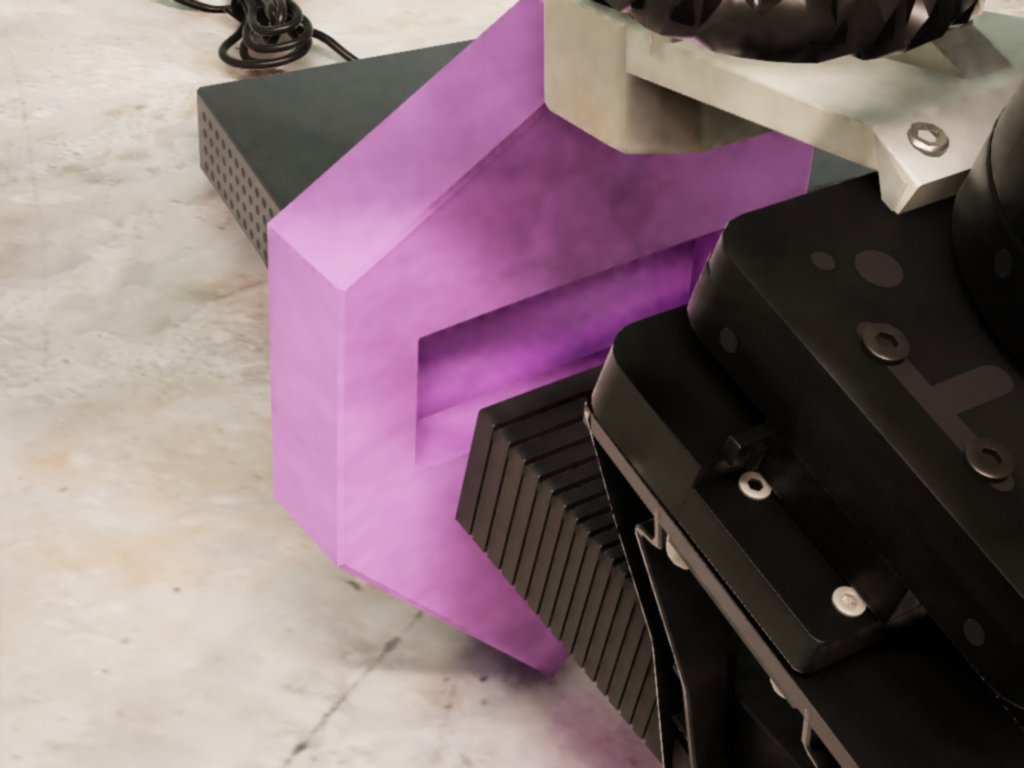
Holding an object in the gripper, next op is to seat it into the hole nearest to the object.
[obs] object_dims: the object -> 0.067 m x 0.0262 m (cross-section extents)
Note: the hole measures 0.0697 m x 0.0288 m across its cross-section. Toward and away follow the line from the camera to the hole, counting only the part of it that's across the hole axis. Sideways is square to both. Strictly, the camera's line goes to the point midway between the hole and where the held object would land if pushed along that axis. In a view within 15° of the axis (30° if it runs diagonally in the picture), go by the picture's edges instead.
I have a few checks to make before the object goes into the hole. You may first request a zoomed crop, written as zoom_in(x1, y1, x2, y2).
zoom_in(280, 20, 910, 650)
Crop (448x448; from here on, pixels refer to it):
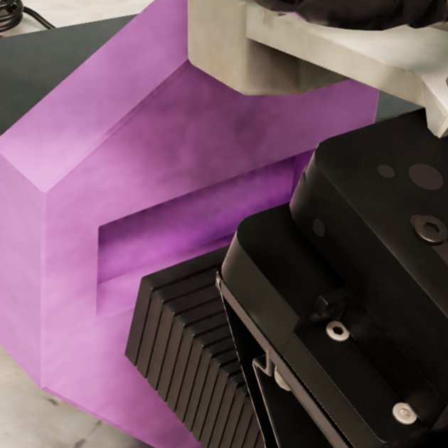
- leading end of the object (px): [247, 272]
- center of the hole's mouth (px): [216, 230]
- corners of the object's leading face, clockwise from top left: [141, 275], [365, 195], [339, 270], [124, 354]
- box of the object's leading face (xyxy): [124, 195, 365, 354]
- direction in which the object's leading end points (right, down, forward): [-0.57, -0.62, 0.54]
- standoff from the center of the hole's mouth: 0.0163 m
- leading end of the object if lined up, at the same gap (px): [256, 264]
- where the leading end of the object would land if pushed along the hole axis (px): [207, 238]

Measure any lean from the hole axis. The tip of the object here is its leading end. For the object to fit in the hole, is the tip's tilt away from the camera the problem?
No

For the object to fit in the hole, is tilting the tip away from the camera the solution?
Yes

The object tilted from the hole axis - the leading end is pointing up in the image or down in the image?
up

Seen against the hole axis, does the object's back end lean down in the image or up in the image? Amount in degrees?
down, 5°

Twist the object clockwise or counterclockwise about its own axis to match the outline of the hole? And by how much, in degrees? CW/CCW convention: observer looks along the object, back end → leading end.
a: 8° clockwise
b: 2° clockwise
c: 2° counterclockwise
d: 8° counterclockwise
c

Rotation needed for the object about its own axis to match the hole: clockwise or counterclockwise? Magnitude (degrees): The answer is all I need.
counterclockwise, 2°
